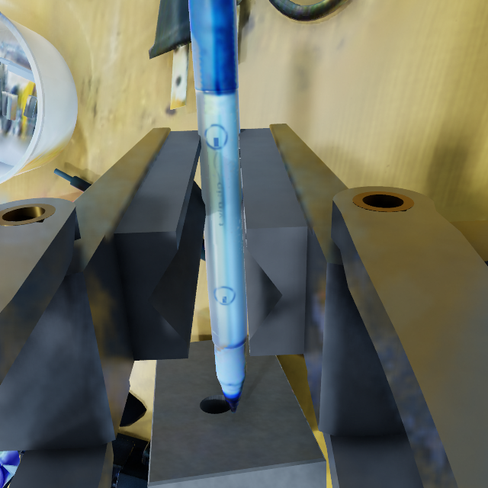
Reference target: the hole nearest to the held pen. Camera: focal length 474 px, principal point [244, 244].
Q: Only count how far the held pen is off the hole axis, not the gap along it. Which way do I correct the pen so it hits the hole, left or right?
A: left
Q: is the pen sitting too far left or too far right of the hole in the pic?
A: too far right
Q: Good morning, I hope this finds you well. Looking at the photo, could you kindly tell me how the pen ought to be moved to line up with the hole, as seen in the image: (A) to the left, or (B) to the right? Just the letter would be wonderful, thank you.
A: A
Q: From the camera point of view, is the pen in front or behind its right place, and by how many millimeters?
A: In front, 8.4 mm
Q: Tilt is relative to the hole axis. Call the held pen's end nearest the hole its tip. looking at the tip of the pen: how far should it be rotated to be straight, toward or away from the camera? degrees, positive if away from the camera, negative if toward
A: -12.2°
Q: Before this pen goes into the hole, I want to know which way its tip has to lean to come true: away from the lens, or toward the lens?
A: Toward the lens
